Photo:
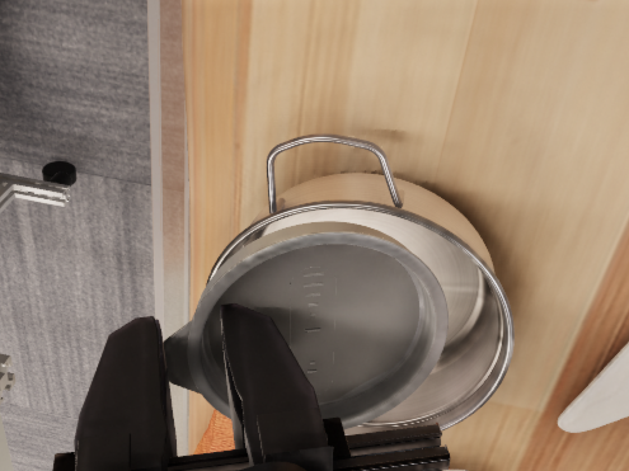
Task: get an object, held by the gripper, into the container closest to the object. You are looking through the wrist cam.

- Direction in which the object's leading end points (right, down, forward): [-0.15, -0.61, 0.78]
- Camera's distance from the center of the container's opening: 23.7 cm
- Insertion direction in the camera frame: [0.20, -0.61, 0.77]
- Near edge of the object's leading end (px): (334, 220)

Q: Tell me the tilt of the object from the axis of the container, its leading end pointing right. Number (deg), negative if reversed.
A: -20

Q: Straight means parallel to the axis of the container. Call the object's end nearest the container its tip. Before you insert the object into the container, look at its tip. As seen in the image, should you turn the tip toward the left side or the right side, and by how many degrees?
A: The right side, 20 degrees
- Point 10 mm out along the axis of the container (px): (348, 359)

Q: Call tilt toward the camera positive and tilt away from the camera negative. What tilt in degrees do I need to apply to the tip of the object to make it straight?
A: +4°

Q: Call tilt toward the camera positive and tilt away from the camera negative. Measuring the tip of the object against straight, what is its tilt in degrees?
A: -4°
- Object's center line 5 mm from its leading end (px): (317, 336)
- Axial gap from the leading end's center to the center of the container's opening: 35.0 mm
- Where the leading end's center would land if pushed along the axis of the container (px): (335, 246)

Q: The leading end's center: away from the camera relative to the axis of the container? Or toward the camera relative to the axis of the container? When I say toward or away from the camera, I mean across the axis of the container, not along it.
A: Toward
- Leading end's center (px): (314, 324)
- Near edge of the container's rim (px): (385, 214)
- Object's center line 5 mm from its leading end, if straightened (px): (310, 337)
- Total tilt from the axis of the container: 20 deg
